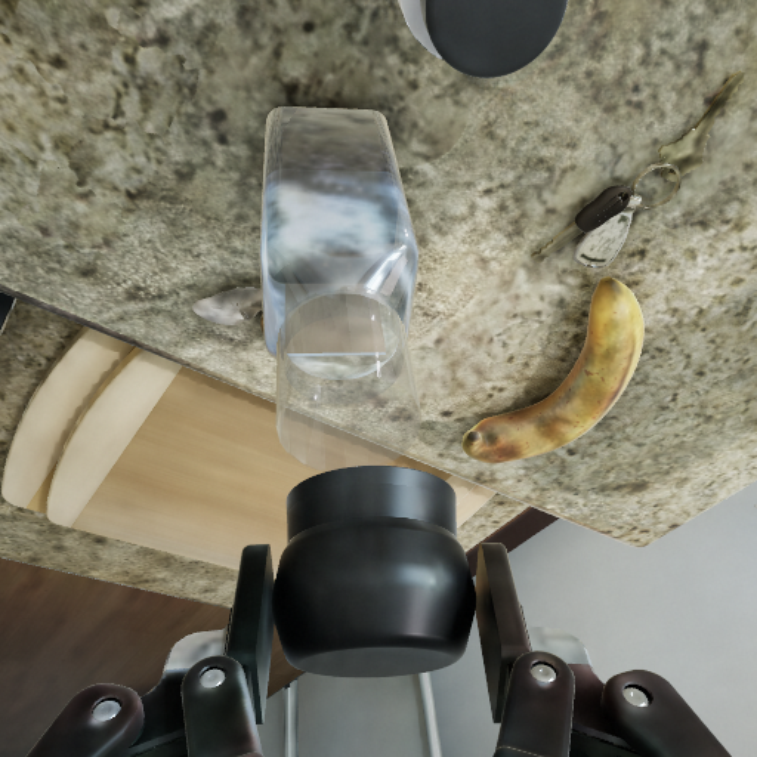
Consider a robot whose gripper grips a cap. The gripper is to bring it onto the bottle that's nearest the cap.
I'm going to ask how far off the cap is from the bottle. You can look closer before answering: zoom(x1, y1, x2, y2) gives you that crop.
zoom(100, 290, 550, 740)
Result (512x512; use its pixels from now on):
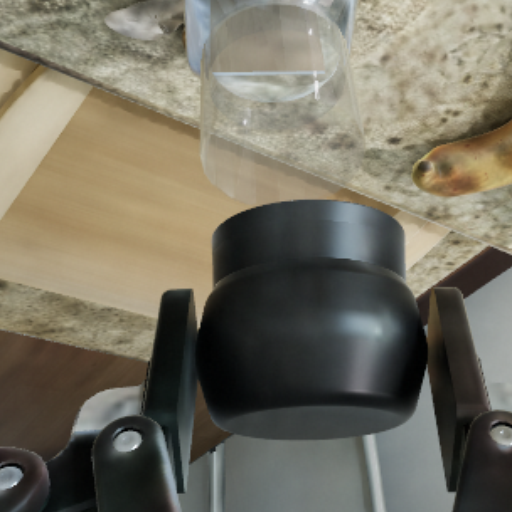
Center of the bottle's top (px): (284, 159)
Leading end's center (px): (308, 241)
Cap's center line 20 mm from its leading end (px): (310, 321)
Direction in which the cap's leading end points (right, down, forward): [-0.03, -0.83, 0.55]
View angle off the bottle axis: 49 degrees
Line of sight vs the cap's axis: 67 degrees
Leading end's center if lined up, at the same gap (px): (290, 232)
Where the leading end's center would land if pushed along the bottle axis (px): (300, 168)
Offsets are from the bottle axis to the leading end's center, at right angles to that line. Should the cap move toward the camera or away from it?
toward
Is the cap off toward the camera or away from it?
away
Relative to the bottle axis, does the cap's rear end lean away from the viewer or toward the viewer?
Away
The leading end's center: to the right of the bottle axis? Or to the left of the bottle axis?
Right
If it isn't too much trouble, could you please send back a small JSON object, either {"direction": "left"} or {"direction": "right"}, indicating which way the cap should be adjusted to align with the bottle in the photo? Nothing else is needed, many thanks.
{"direction": "left"}
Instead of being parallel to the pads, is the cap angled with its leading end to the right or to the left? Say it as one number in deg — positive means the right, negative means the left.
0
